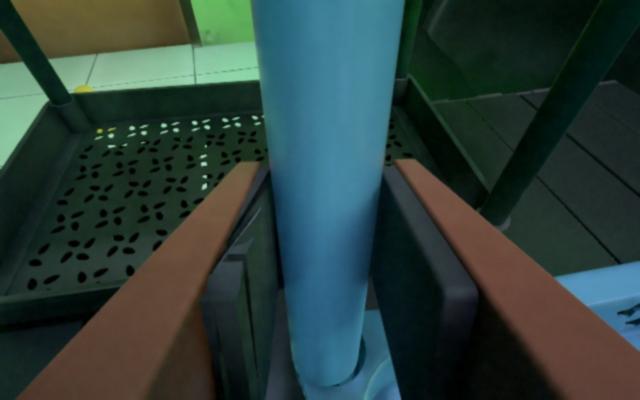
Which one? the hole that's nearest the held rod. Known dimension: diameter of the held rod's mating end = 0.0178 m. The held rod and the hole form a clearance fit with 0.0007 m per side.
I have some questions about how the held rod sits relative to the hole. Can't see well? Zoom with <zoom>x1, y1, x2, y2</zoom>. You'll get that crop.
<zoom>220, 110, 510, 400</zoom>
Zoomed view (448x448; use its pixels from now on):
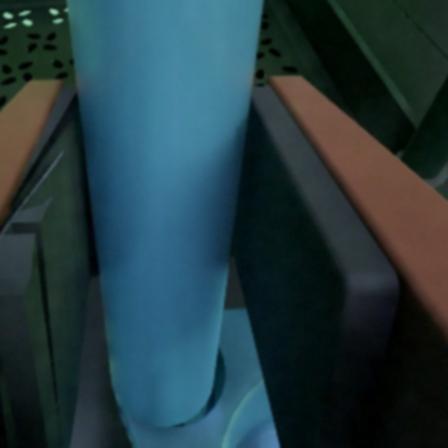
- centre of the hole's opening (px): [173, 368]
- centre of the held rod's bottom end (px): [162, 378]
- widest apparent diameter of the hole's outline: 108 px
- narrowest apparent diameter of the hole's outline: 102 px
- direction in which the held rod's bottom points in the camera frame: [0.00, 0.84, 0.55]
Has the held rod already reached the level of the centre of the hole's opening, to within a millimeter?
no
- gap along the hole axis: 7 mm
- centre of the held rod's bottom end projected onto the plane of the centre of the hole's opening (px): [161, 390]
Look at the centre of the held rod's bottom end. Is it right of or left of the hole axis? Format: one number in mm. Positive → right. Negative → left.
-2
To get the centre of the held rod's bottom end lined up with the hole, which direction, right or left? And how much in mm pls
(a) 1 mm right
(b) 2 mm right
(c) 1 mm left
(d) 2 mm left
b
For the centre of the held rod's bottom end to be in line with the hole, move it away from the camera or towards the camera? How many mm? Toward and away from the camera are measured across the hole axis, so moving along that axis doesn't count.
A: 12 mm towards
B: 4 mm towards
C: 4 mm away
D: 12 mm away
C
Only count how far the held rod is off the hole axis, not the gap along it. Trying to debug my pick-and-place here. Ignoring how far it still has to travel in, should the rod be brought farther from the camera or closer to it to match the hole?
Farther
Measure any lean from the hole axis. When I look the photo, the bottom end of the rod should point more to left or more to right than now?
left
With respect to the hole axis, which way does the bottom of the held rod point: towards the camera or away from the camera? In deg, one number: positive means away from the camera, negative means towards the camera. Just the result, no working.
-16
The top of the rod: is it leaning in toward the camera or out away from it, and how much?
Out away from the camera, 16 degrees
